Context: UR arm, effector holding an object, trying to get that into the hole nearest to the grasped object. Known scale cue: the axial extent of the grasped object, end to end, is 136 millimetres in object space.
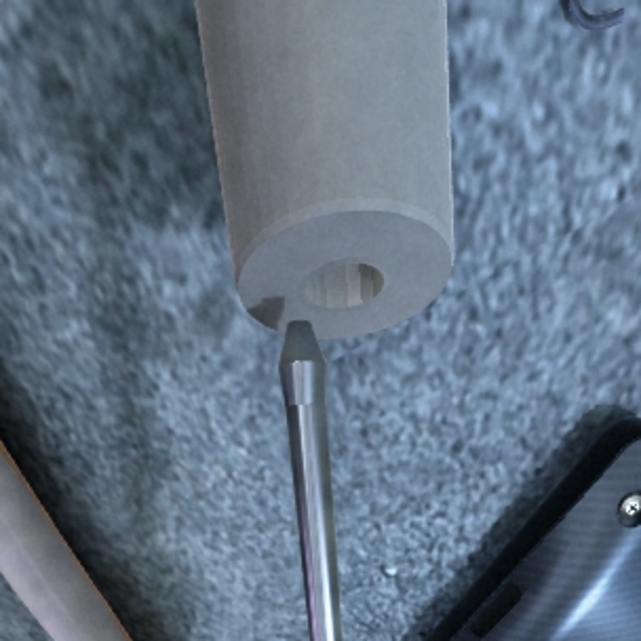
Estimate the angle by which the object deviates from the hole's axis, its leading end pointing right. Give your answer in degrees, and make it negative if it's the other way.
1
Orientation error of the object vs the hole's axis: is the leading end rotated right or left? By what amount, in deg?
1 degree right
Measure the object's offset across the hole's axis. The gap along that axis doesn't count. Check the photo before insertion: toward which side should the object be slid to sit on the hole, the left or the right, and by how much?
The right, 4 mm
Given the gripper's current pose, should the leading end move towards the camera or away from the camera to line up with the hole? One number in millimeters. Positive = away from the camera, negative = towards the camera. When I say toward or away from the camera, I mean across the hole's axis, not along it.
2
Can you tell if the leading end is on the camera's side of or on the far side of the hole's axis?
camera's side
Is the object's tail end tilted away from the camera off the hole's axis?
yes
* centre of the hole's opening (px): (344, 287)
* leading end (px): (298, 322)
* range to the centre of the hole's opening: 5.9 cm
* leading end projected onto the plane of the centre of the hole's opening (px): (293, 280)
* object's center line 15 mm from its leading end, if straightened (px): (319, 512)
